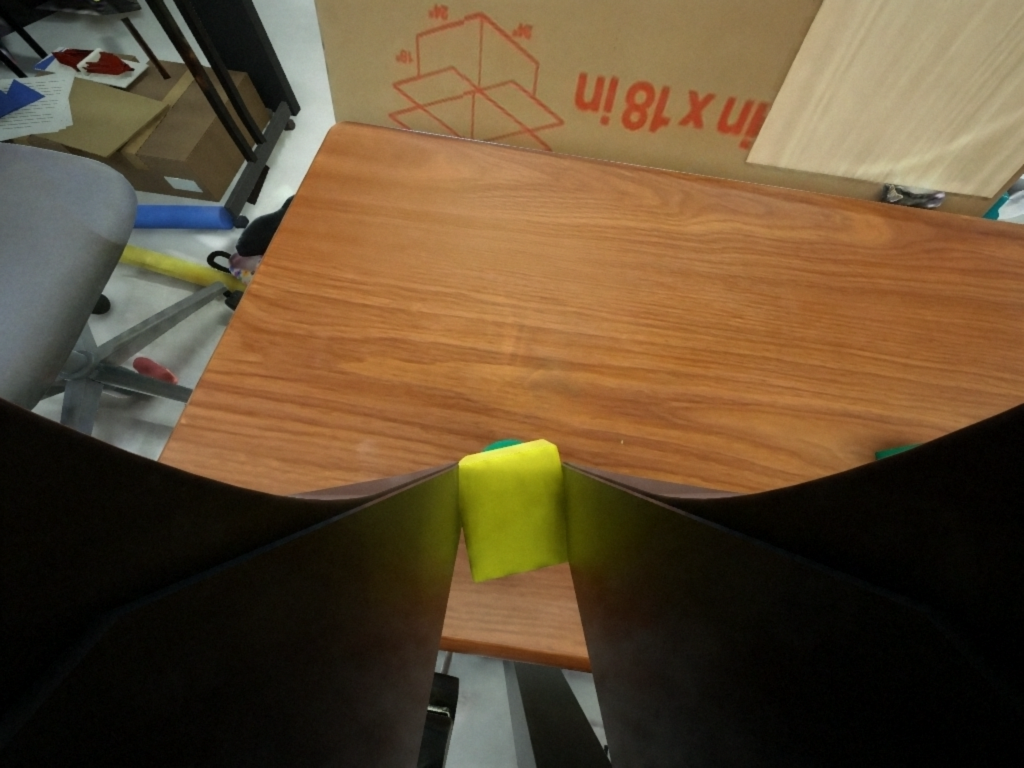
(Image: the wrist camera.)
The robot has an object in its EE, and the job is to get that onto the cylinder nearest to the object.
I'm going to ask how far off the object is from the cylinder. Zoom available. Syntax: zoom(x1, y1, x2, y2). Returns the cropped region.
zoom(420, 380, 620, 580)
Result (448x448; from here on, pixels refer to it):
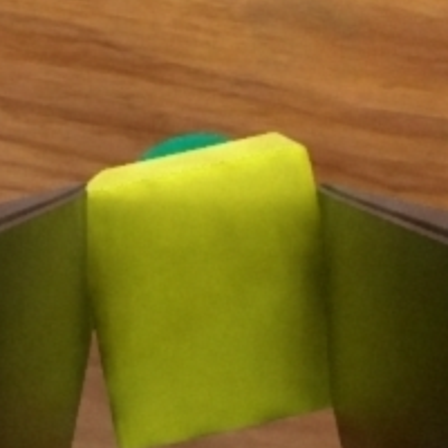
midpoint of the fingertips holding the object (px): (196, 212)
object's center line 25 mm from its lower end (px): (210, 293)
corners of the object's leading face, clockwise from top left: (96, 169), (279, 130), (322, 328), (135, 369)

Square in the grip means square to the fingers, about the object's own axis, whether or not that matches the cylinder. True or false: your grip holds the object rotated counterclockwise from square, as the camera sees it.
True

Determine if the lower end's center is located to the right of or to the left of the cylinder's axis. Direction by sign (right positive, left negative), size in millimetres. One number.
0.6

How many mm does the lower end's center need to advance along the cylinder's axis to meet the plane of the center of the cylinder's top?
Hard to tell when looking along the axis: probably 0 to 15 mm. A look from the side would settle it.
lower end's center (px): (208, 248)
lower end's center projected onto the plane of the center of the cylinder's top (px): (206, 251)

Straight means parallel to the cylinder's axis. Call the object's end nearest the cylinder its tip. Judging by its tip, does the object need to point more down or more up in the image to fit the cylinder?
down

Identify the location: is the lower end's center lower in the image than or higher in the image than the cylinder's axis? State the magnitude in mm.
lower, 4.6 mm

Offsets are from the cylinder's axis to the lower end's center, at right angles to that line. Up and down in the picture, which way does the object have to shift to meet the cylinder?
Up
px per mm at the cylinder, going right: 6.2
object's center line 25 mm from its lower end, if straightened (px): (221, 229)
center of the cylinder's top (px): (202, 222)
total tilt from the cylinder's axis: 17°
